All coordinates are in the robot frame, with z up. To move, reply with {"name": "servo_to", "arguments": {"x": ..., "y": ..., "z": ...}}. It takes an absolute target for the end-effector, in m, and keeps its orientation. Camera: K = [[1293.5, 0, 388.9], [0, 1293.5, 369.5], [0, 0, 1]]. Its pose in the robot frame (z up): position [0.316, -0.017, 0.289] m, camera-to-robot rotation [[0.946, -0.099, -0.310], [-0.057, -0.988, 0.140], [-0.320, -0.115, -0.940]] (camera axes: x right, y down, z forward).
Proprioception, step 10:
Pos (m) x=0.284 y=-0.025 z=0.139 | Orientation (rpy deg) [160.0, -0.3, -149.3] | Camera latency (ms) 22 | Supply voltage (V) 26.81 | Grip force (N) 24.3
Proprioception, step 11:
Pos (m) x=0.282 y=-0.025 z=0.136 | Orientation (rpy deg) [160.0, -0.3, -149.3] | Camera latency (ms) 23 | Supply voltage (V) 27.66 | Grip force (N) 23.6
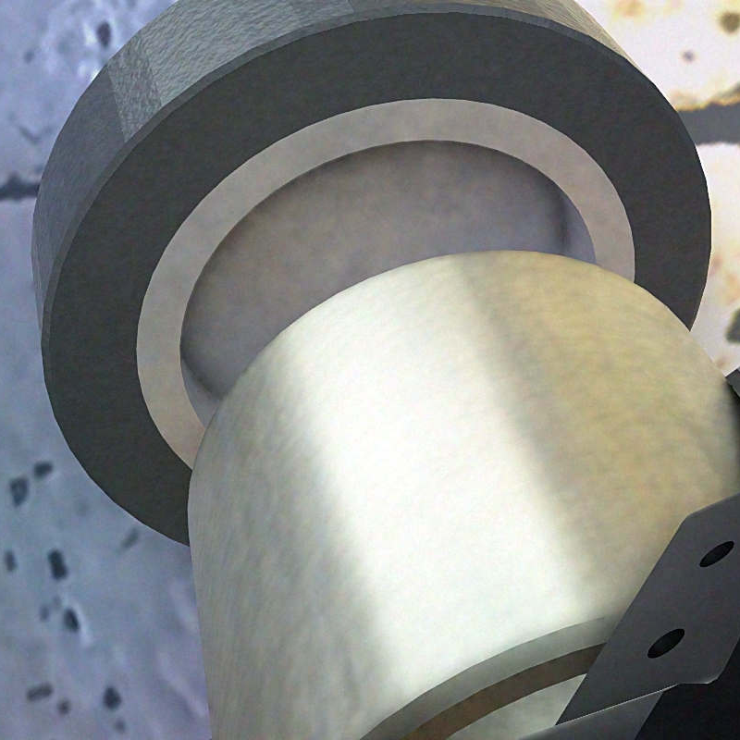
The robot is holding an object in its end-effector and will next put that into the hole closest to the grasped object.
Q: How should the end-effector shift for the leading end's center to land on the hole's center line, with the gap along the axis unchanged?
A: {"name": "servo_to", "arguments": {"x": 0.283, "y": -0.033, "z": 0.125}}
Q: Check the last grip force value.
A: 23.6 N
